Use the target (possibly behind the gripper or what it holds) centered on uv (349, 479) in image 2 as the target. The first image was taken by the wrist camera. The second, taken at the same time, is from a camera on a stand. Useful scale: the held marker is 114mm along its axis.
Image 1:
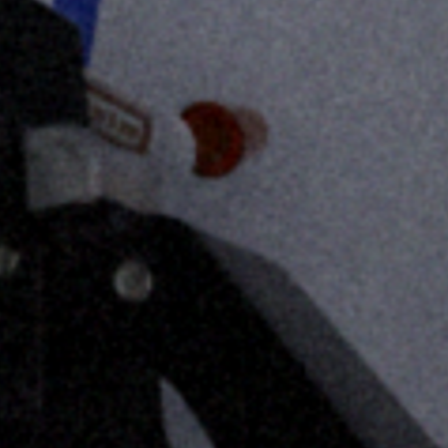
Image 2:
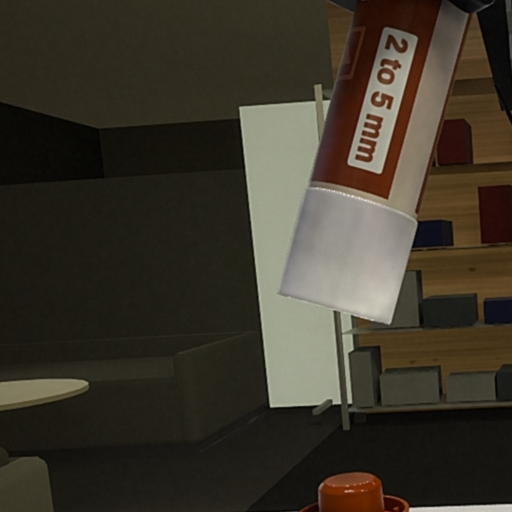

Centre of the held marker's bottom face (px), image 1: (158, 154)
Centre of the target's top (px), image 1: (196, 141)
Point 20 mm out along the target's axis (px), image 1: (158, 149)
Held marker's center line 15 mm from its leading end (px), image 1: (120, 135)
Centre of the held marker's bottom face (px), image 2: (333, 309)
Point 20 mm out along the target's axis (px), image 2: (339, 359)
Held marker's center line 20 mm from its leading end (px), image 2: (367, 184)
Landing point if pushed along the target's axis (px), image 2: (348, 486)
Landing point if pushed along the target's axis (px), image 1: (213, 143)

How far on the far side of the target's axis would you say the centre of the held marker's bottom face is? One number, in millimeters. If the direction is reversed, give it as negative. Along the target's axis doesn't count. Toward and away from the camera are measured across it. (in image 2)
-4

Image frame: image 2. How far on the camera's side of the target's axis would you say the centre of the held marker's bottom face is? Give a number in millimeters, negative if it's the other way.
4

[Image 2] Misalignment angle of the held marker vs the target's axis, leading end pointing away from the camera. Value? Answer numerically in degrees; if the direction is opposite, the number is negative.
-3

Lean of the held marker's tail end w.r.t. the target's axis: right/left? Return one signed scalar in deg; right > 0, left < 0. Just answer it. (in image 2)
20

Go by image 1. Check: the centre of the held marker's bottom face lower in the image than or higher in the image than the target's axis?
Lower

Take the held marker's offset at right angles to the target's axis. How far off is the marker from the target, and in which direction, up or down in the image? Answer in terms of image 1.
1 mm down

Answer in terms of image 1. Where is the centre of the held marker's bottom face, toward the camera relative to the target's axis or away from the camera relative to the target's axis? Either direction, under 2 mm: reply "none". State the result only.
Toward

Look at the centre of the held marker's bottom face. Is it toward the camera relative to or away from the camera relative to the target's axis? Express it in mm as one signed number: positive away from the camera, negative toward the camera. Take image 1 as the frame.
-4
